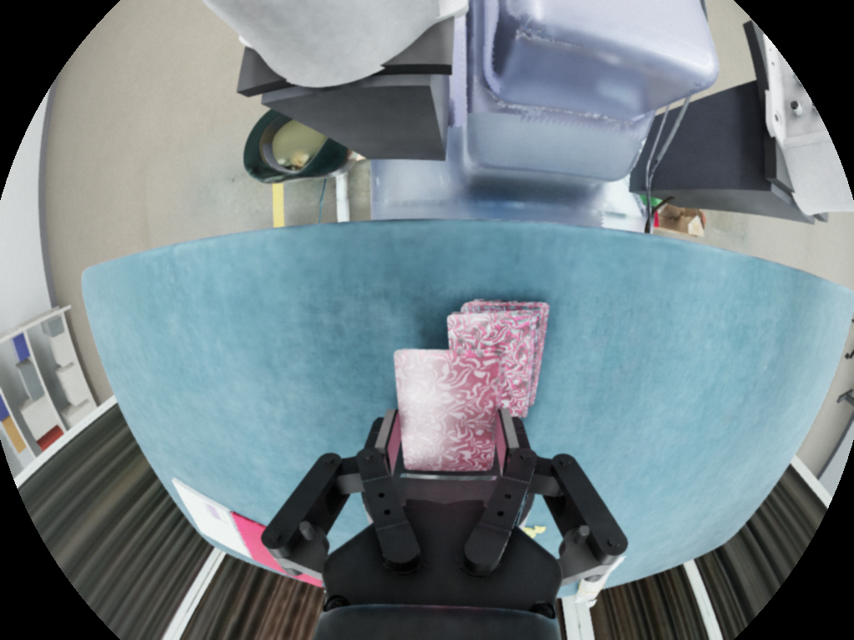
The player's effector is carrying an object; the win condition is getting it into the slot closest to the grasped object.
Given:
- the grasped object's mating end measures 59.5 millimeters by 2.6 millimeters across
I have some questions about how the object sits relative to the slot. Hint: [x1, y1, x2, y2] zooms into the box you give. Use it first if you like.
[380, 310, 570, 500]
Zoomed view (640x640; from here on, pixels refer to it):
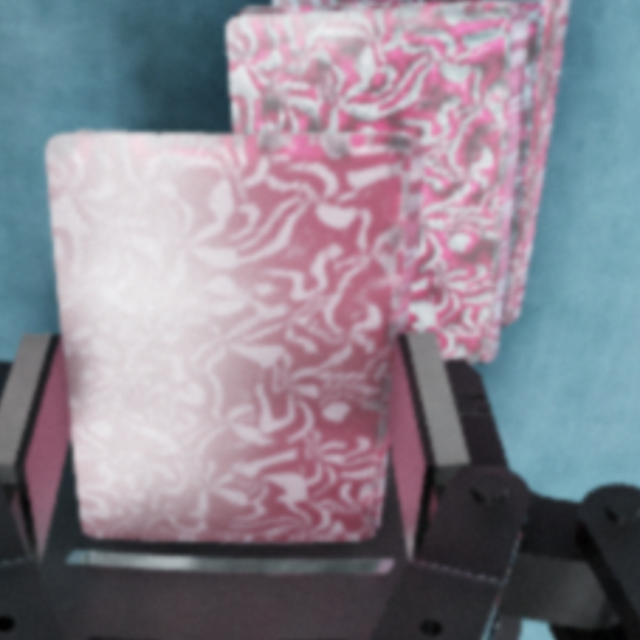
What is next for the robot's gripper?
Move the object 4 mm nearer to the camera. Then slide it straight in.
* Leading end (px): [231, 541]
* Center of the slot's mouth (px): [230, 565]
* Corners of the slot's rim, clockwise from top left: [81, 550], [381, 559], [382, 572], [78, 563]
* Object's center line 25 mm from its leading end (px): [234, 451]
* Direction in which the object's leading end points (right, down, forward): [0.02, 0.95, 0.31]
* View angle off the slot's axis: 41 deg
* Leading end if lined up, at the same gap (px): [230, 554]
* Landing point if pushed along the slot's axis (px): [231, 552]
